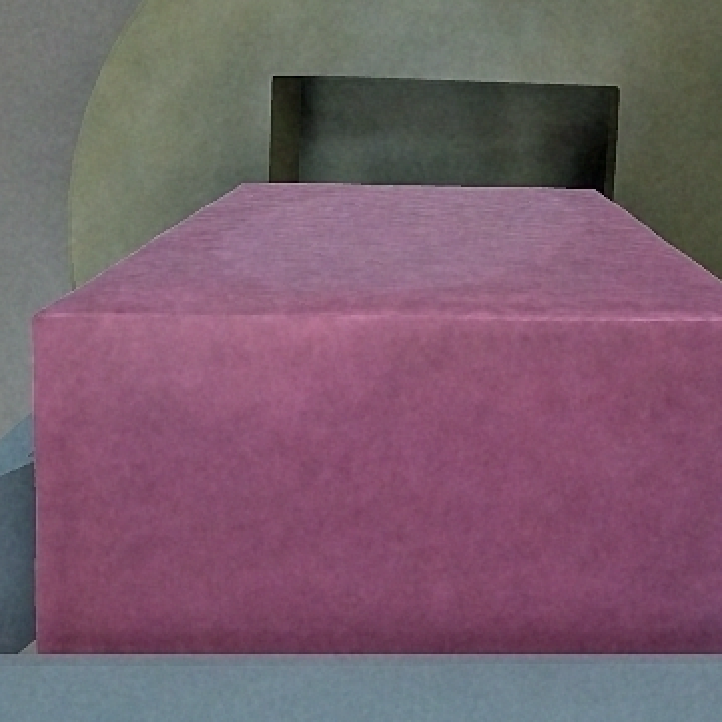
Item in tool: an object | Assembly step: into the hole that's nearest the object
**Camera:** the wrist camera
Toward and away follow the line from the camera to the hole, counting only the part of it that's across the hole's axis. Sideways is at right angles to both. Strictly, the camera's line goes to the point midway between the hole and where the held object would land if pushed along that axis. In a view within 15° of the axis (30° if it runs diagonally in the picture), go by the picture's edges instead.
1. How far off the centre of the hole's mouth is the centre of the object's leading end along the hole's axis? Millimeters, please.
7.2 mm
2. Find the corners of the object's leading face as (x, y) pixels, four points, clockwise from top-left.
(239, 180), (594, 187), (582, 529), (236, 528)
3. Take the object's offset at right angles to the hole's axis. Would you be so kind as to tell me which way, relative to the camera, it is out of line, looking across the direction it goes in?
Away from the camera
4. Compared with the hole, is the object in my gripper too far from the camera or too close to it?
It's too far from the camera.
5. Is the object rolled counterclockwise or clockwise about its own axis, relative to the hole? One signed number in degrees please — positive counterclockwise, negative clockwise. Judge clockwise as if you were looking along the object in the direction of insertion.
1
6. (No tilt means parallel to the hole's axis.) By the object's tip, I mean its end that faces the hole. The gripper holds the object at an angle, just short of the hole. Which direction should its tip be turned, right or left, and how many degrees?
Right, 9 degrees
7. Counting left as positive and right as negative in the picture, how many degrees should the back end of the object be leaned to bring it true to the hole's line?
9°
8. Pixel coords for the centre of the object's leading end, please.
(414, 359)
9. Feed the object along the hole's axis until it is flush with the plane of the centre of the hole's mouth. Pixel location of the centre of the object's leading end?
(422, 342)
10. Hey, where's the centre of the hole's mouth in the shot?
(432, 254)
